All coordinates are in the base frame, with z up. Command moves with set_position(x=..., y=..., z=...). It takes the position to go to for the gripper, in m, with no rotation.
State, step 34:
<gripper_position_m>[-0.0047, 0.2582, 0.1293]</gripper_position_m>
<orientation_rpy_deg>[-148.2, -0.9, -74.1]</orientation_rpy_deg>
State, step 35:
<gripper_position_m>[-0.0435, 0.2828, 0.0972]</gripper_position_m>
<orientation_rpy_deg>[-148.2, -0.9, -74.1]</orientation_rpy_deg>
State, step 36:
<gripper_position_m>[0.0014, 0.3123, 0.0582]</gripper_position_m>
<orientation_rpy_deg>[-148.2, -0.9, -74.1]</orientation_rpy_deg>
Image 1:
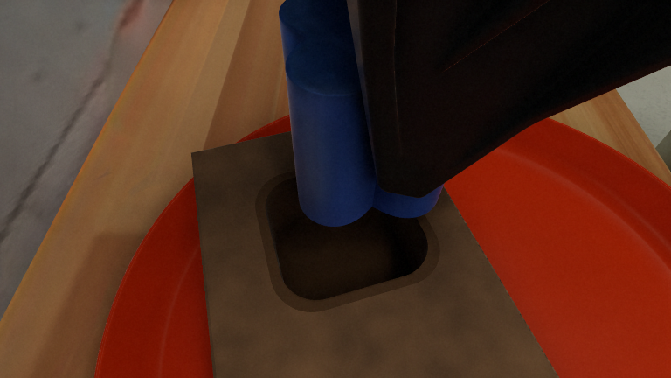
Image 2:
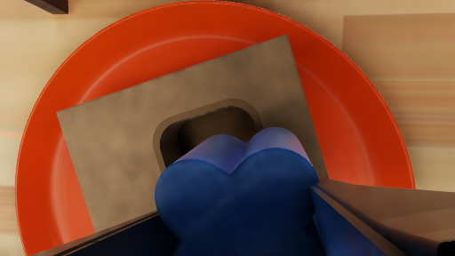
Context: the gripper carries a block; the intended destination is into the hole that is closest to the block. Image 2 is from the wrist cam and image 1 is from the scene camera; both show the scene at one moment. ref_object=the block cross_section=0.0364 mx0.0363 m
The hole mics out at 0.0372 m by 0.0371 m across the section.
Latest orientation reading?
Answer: [-148.2, -0.9, -74.1]
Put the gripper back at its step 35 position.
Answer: set_position(x=-0.0435, y=0.2828, z=0.0972)
